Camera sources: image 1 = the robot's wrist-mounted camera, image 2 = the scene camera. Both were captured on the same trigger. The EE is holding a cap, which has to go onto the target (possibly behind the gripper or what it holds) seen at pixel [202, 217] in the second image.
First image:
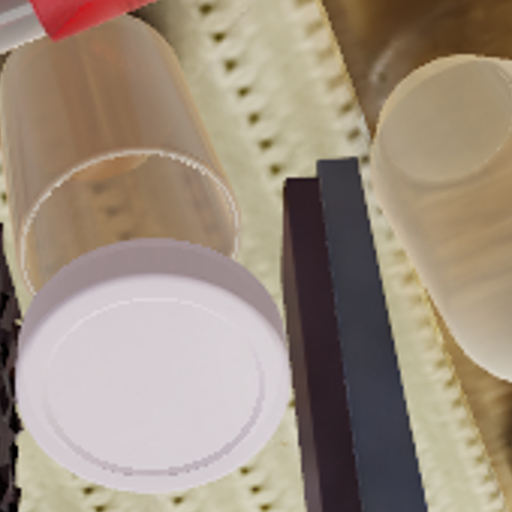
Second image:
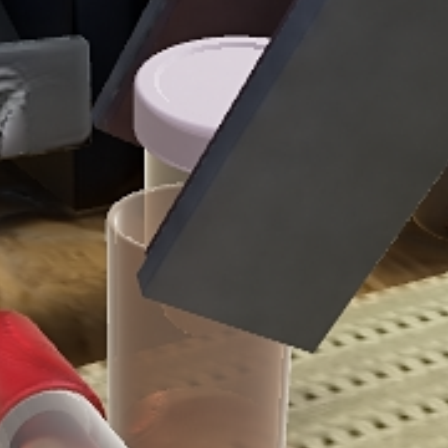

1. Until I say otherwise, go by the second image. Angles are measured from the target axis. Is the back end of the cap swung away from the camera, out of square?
No
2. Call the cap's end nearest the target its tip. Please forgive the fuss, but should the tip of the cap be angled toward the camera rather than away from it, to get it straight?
Yes
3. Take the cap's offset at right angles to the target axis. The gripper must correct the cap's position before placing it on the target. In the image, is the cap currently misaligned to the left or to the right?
To the right
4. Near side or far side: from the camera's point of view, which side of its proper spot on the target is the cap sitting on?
Far side
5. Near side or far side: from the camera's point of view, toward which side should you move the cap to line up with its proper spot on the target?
Near side
